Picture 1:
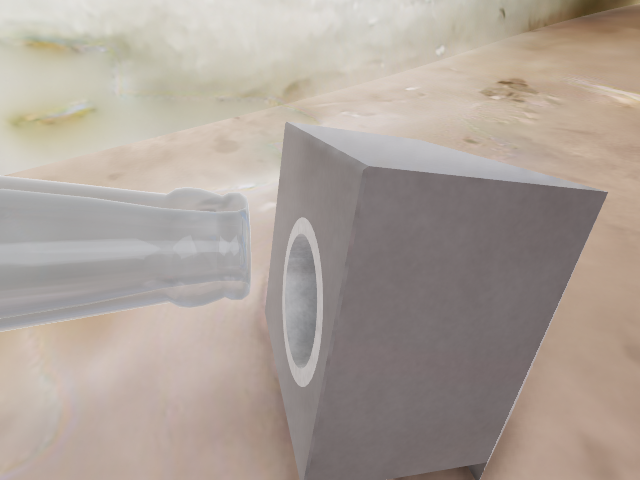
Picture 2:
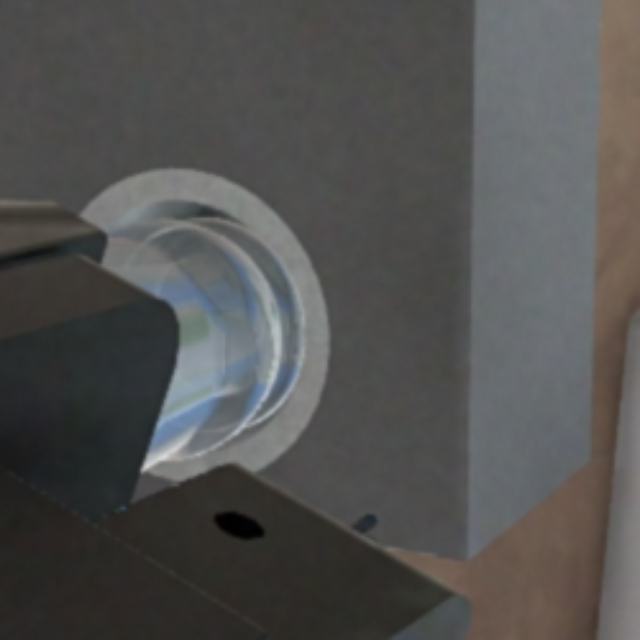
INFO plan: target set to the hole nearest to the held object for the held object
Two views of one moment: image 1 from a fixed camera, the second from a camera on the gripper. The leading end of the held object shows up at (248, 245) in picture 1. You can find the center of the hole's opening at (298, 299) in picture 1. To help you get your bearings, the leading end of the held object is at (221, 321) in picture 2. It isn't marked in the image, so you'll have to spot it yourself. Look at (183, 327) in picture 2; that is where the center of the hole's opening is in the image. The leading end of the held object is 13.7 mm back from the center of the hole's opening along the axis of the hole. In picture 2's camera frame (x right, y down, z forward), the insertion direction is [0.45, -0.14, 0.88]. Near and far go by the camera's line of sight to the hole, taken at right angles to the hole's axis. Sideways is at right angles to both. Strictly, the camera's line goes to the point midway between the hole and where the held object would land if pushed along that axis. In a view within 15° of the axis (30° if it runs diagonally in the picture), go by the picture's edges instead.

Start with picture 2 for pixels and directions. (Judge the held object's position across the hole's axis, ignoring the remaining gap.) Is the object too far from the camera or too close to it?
Too close to the camera, by 13.8 mm.
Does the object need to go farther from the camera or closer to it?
Farther from the camera, by 13.8 mm.
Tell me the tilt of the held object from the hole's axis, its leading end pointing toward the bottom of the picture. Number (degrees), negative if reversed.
3.2
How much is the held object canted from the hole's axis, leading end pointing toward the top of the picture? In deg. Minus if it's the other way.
-3.2
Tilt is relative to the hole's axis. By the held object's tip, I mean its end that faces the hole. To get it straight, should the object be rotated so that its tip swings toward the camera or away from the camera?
Away from the camera
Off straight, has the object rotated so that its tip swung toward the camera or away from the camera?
Toward the camera
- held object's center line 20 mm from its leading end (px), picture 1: (164, 248)
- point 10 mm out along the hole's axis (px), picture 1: (260, 299)
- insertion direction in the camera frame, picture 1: [0.96, 0.04, 0.29]
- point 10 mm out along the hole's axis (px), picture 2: (147, 342)
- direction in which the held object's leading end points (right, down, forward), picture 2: [0.52, -0.11, 0.85]
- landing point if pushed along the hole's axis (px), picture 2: (269, 302)
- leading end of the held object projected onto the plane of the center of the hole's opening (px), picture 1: (301, 247)
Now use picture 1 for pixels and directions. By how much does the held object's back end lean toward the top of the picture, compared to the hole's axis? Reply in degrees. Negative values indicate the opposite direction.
-3.5
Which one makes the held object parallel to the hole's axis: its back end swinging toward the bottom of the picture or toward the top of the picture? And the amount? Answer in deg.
3.5° up
